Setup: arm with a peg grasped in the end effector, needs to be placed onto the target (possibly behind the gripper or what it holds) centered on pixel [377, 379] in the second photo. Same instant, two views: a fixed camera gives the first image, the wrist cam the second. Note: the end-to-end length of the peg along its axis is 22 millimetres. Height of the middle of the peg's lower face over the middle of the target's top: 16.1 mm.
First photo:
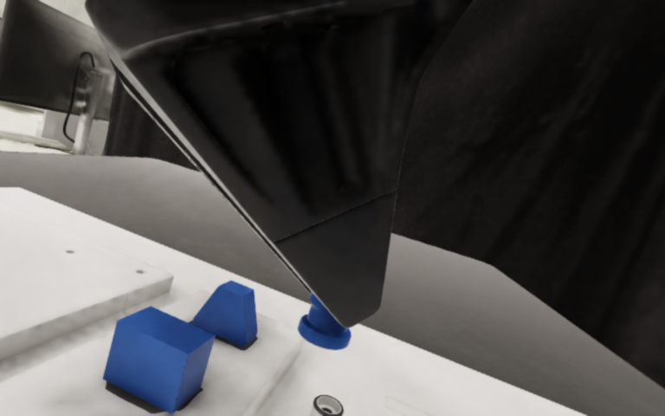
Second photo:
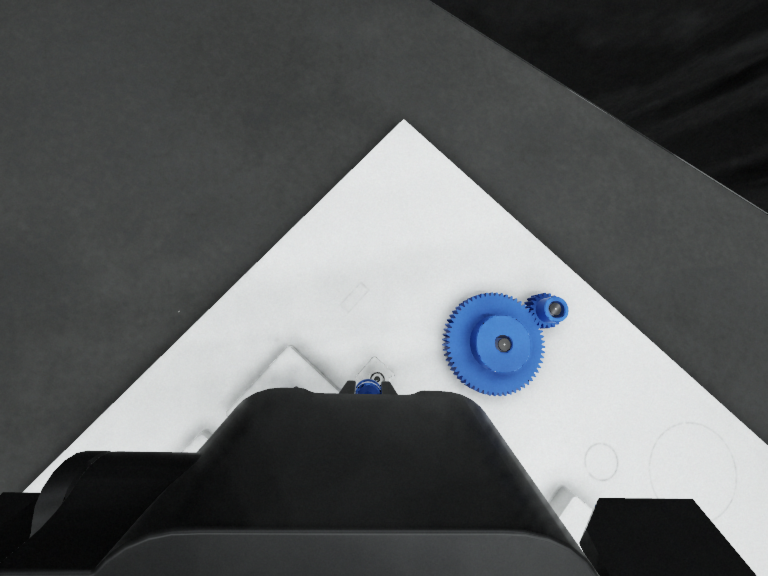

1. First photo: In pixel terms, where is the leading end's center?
(322, 336)
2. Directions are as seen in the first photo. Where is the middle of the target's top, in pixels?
(329, 404)
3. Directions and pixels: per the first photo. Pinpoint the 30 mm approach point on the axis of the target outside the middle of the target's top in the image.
(364, 301)
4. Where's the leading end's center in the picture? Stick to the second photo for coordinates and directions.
(368, 392)
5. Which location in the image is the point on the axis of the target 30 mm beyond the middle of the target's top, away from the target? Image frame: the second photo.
(382, 387)
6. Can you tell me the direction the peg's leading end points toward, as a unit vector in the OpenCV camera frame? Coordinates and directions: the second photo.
[-0.04, 0.17, 0.99]
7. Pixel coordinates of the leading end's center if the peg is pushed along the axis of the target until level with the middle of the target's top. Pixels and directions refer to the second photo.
(366, 388)
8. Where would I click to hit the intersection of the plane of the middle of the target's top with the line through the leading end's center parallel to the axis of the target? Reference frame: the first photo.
(305, 390)
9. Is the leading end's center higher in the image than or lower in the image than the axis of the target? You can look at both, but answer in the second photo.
Lower
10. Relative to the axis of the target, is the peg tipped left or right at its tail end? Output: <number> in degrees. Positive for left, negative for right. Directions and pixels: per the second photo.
3
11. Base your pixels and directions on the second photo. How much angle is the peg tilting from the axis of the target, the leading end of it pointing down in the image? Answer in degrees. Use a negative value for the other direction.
2
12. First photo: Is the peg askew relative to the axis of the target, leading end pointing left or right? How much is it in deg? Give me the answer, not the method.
Right, 1°
